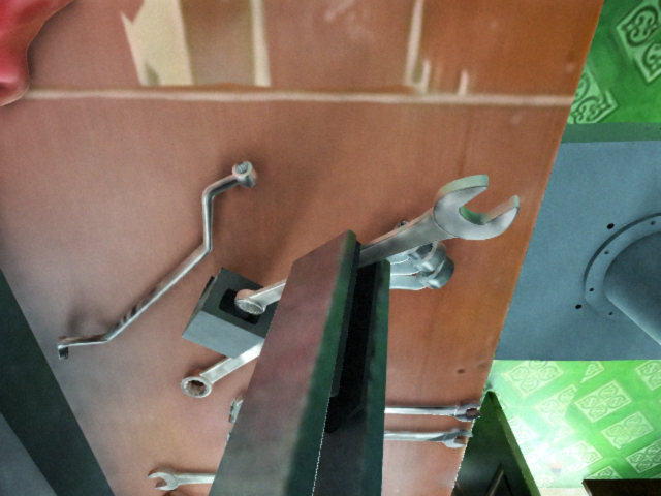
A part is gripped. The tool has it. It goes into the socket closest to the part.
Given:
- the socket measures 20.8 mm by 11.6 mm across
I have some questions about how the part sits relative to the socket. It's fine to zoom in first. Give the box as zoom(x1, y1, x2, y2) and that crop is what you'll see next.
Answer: zoom(200, 250, 310, 360)
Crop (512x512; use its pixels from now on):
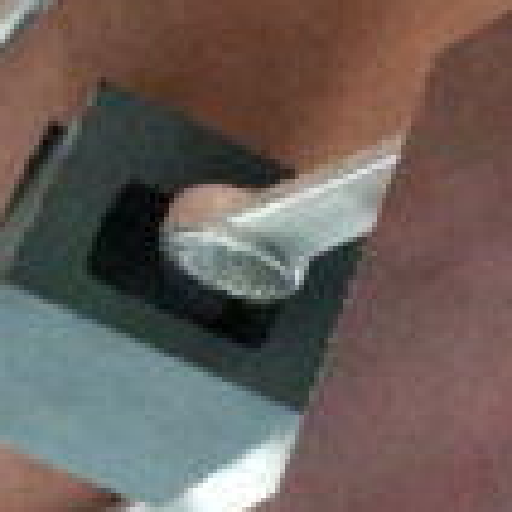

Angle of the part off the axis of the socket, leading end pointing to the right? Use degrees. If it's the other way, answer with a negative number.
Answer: -13

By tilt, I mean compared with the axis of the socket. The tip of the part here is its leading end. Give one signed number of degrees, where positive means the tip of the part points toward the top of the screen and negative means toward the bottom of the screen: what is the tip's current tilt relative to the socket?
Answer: 2

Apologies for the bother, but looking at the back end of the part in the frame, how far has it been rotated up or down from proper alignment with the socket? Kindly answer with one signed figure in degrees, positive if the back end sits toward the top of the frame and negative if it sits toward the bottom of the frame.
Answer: -2°

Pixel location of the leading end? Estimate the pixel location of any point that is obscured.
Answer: [199, 259]

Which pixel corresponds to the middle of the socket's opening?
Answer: [193, 264]

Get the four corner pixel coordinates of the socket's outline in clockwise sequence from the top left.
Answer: [124, 174], [301, 257], [262, 355], [77, 272]

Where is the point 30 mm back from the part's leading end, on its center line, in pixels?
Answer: [362, 191]

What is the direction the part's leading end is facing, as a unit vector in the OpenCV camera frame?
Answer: [-0.66, 0.31, 0.68]

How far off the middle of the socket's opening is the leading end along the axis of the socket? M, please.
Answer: 0.0015 m

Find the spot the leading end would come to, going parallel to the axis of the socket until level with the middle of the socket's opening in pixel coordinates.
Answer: [195, 263]

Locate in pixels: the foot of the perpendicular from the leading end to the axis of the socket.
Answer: [197, 260]
